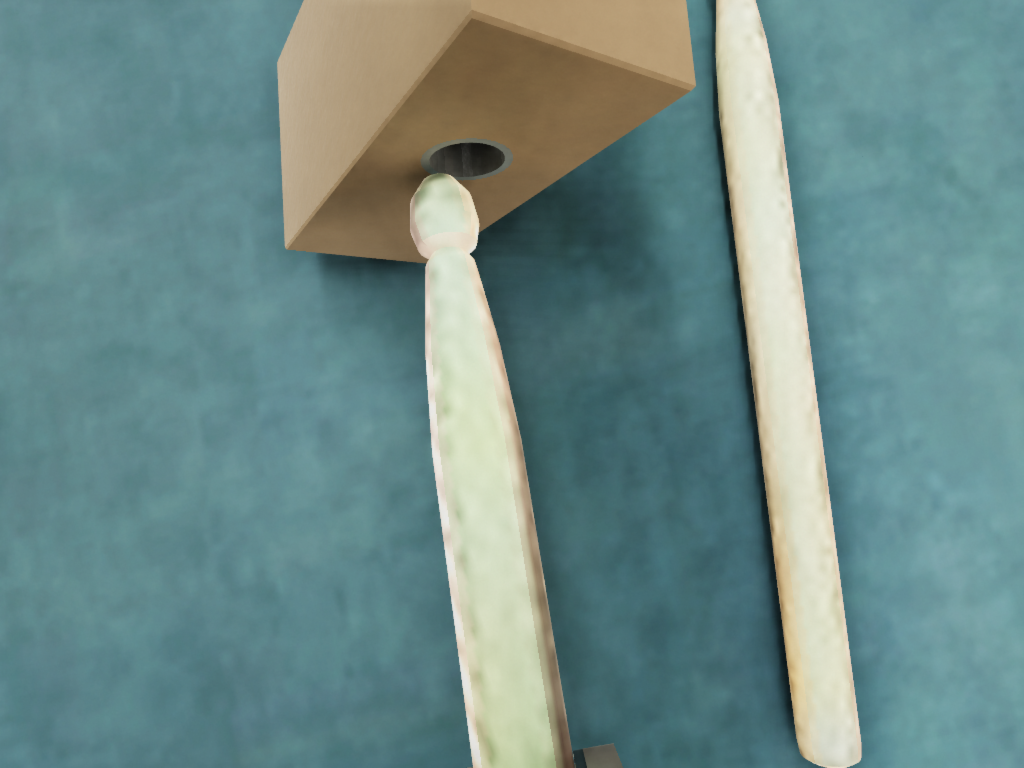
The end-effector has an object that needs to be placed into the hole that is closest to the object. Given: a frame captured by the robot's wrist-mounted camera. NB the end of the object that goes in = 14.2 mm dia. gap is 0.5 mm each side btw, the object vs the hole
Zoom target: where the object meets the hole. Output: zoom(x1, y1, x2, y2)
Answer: zoom(270, 60, 610, 400)
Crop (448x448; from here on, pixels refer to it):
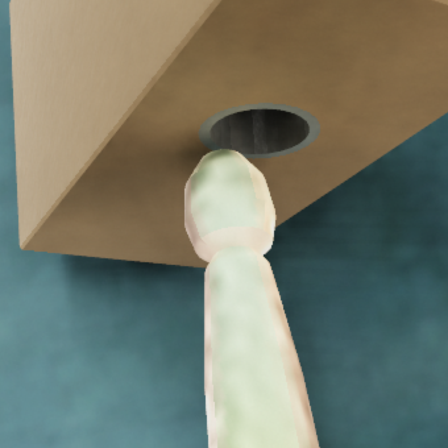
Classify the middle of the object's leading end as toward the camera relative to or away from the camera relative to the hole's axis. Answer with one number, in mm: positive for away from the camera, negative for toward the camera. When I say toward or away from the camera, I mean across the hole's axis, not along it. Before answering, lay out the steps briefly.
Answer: Leading end at (220, 153), hole at (259, 132)
Gap along the axis ≈ 1.4 mm
Pushed straight in, it lands at (219, 144)
Its miss has a component of 9.9 px away from the camera
Scale that way ≈ 2.9 px/mm
Offset = 9.9 / 2.9 = 3.4 mm
So: 3.4
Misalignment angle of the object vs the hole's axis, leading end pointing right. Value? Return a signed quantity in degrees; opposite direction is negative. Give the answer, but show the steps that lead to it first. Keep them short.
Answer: Leading end at (220, 153)
30 mm back along its center line: (246, 331)
If it were straight, that would be at (233, 342)
The difference has a component of 14.6 px right
At about 6.76 px/mm, that's 14.6 / 6.76 = 2.2 mm
Its rear end leans asin(2.2 / 30) = 4° that way, so its leading end points left
So: -4
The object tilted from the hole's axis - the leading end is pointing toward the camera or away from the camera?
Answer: away
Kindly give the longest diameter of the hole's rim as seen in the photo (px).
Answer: 100 px
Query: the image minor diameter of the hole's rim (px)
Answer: 45 px
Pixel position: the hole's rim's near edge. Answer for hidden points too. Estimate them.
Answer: (259, 108)
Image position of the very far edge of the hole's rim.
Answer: (260, 154)
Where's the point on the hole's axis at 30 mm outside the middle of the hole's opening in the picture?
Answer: (274, 326)
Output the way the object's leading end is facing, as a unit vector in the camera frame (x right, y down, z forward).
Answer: [-0.16, -0.95, 0.27]
